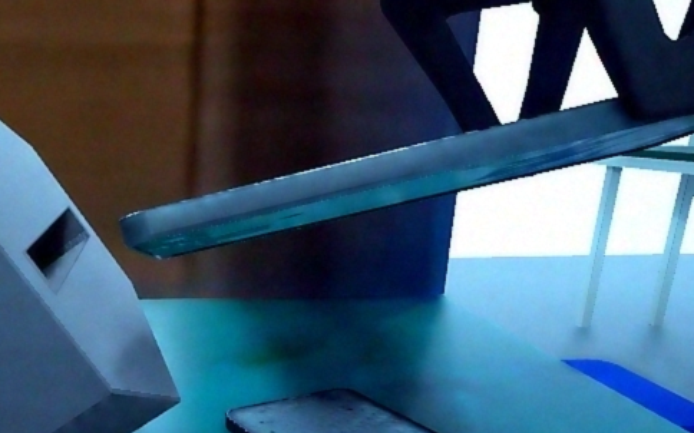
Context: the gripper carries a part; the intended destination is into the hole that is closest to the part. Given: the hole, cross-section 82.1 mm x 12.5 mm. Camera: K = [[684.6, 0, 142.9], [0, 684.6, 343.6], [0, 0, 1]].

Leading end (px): (138,243)
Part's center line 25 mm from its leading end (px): (221,224)
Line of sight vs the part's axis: 83 degrees
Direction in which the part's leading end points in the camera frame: [-0.97, 0.20, 0.15]
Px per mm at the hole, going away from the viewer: 0.7
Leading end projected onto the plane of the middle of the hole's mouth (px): (88,279)
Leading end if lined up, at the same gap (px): (113,205)

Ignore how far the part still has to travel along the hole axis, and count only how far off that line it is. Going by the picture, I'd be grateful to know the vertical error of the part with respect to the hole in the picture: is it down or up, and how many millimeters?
Down, 13.4 mm

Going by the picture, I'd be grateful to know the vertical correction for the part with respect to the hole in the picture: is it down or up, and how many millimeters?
Up, 13.4 mm

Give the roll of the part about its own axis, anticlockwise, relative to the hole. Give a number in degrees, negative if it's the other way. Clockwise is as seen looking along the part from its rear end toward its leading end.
-16

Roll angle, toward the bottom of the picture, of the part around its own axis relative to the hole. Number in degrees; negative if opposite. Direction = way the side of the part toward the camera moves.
-16
